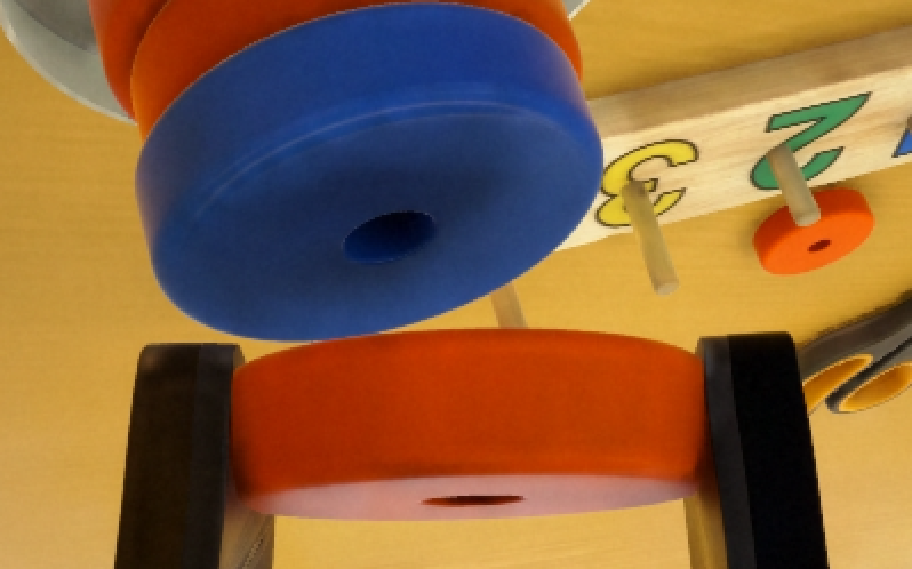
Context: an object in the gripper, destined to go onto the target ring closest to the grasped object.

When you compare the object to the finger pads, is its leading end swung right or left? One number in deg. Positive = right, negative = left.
0
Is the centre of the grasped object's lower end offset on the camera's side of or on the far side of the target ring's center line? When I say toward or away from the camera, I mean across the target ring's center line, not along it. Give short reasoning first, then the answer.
Leading end at (469, 372), target ring at (391, 239)
Gap along the axis ≈ 13.8 mm
Pushed straight on, it lands at (420, 221)
Its miss has a component of 8.4 px towards the camera
Scale that way ≈ 5.83 px/mm
Offset = 8.4 / 5.83 = 1.4 mm
So: camera's side
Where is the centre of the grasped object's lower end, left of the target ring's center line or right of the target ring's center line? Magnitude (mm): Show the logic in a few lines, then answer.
Leading end at (469, 372), target ring at (391, 239)
Gap along the axis ≈ 13.8 mm
Pushed straight on, it lands at (420, 221)
Its miss has a component of 33.2 px right
Scale that way ≈ 12.46 px/mm
Offset = 33.2 / 12.46 = 2.7 mm
So: 2.7 mm right
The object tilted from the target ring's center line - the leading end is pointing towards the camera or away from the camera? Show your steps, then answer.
If it were straight, the object would be seen about 68° from end-on
It's seen about 80° from end-on
Its tail end leans 80 - 68 = 12° away from the camera, so its leading end points towards the camera
So: towards
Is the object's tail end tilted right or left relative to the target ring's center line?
left
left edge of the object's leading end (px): (225, 381)
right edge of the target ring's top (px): (609, 171)
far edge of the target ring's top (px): (421, 328)
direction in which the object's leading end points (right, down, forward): [-0.04, -0.98, 0.18]
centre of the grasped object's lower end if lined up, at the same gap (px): (438, 389)
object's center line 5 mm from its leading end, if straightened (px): (488, 430)
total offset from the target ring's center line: 3.0 mm
